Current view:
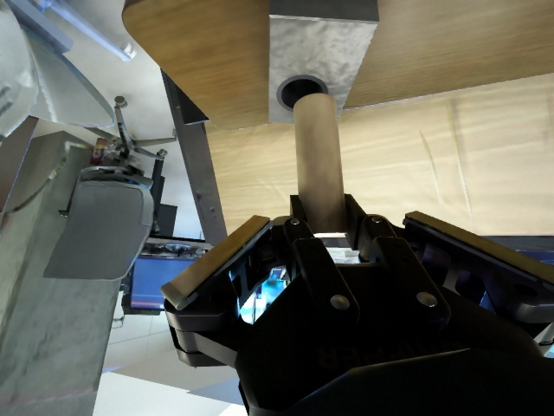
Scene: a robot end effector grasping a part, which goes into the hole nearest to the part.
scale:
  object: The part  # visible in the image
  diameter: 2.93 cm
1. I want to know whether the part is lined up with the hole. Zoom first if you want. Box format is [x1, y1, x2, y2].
[180, 50, 470, 340]
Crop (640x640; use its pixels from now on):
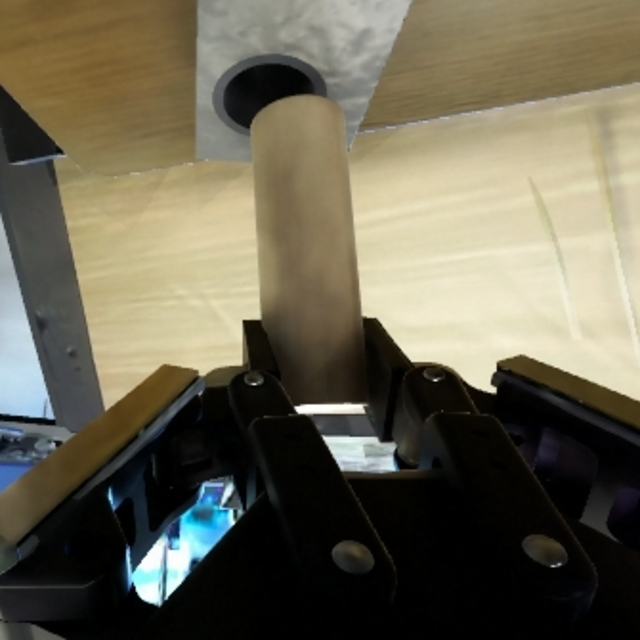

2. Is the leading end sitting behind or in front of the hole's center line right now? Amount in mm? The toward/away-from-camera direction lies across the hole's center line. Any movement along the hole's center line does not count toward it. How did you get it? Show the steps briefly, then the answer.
Leading end at (296, 123), hole at (269, 100)
Gap along the axis ≈ 12.8 mm
Pushed straight in, it lands at (296, 90)
Its miss has a component of 8.6 px toward the viewer
Scale that way ≈ 2.26 px/mm
Offset = 8.6 / 2.26 = 3.8 mm
=> 3.8 mm in front

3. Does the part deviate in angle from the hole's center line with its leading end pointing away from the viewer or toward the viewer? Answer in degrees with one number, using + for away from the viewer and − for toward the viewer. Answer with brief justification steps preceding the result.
If it were straight, the part would be seen about 51° from end-on
It's seen about 58° from end-on
Its rear end leans 58 - 51 = 7° away from the viewer, so its leading end points toward the viewer
=> -7

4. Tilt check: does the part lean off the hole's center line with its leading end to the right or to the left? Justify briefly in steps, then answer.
Leading end at (296, 123)
50 mm back along its center line: (307, 274)
If it were straight, that would be at (297, 267)
The difference has a component of 10.5 px to the right
At about 3.43 px/mm, that's 10.5 / 3.43 = 3.1 mm
Its rear end leans asin(3.1 / 50) = 4° that way, so its leading end points to the left
=> Left

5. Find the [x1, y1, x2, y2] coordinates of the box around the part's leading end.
[250, 93, 344, 148]

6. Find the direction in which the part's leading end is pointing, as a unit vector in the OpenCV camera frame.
[-0.04, -0.98, 0.18]

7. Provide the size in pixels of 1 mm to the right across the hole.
3.0
